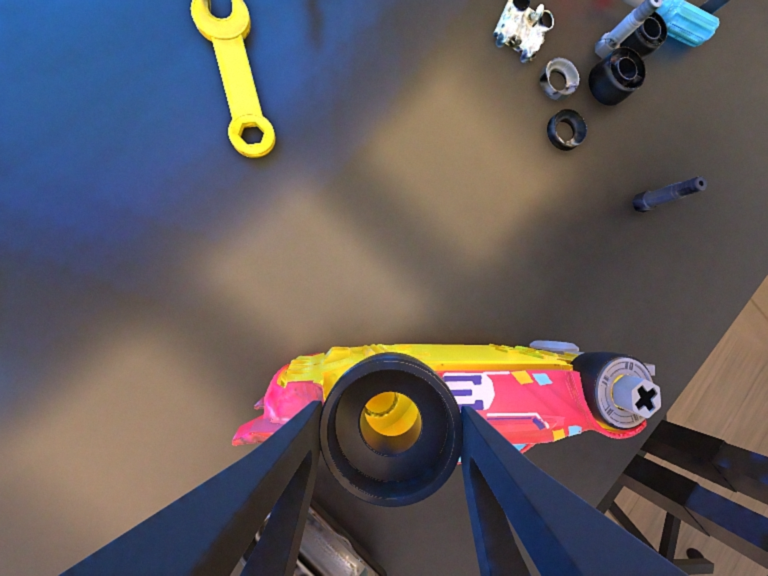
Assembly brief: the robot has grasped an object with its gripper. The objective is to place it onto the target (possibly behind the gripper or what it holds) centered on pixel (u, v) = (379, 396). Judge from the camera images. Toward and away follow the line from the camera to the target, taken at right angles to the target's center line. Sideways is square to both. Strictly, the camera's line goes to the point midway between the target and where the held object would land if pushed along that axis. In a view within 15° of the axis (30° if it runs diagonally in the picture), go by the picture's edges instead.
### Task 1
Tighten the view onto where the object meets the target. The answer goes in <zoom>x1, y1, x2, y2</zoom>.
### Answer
<zoom>290, 300, 470, 480</zoom>
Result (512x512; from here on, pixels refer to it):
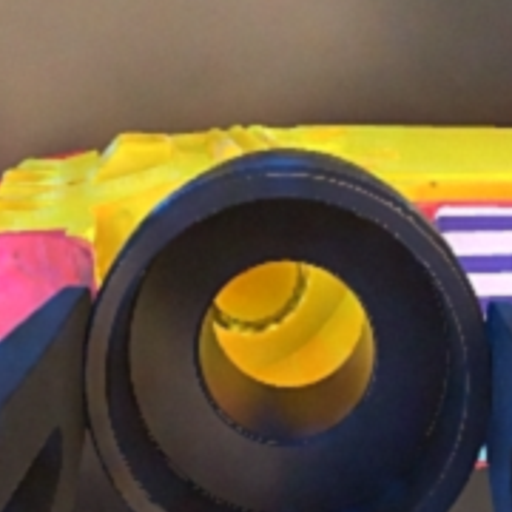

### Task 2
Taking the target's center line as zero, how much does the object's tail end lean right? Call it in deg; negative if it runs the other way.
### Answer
-11

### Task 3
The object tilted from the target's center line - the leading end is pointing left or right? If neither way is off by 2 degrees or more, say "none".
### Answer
Right

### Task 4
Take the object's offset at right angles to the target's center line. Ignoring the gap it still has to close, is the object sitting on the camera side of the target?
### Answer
Yes

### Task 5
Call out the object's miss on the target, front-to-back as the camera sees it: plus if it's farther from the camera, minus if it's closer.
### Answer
-3 mm

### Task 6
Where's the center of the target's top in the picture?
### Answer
[253, 275]

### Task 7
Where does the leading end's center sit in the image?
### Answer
[287, 307]

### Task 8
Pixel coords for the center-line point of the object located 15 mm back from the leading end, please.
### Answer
[286, 349]

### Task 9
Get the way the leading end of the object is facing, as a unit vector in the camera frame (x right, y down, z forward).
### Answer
[0.03, 0.06, 1.00]

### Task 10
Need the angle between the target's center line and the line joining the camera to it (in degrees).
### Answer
19

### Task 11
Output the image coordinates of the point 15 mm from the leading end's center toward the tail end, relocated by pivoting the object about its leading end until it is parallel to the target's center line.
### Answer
[313, 347]

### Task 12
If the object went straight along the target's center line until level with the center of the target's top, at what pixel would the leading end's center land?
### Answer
[254, 255]

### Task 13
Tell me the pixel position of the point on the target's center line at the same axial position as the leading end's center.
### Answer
[286, 331]

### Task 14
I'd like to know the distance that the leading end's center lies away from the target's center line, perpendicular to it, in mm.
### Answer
3
